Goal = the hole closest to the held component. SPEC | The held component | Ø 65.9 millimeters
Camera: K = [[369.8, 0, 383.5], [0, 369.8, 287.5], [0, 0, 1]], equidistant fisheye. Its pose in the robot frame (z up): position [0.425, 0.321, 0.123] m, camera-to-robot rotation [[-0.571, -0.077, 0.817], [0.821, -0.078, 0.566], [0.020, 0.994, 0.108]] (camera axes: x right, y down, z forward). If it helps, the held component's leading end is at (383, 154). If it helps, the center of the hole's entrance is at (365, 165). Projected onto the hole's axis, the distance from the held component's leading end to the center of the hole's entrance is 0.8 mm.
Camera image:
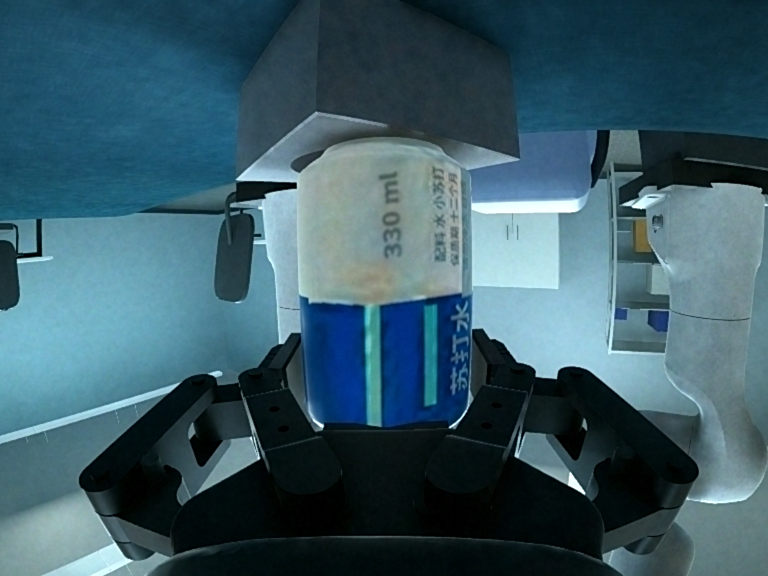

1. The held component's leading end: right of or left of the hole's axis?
Right
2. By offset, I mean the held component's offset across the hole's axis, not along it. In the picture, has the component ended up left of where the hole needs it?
No
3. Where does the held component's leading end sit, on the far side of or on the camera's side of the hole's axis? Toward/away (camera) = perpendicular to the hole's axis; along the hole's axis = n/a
Camera's side
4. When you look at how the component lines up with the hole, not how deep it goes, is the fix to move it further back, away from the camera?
Yes
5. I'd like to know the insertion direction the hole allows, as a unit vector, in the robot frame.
[0.00, 0.00, -1.00]
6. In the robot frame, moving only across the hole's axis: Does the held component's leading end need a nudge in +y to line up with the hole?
Yes
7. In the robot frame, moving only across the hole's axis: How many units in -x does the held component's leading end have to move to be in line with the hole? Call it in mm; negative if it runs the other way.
-23.1
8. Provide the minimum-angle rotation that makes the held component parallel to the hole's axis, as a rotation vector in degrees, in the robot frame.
[0, 0, 0]
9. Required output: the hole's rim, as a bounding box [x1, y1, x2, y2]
[290, 145, 441, 179]
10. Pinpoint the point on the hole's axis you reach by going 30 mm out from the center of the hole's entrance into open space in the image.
(367, 232)
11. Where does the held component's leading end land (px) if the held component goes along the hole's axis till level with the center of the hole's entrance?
(383, 152)
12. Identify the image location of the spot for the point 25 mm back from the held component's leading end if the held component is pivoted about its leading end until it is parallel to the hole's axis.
(384, 218)
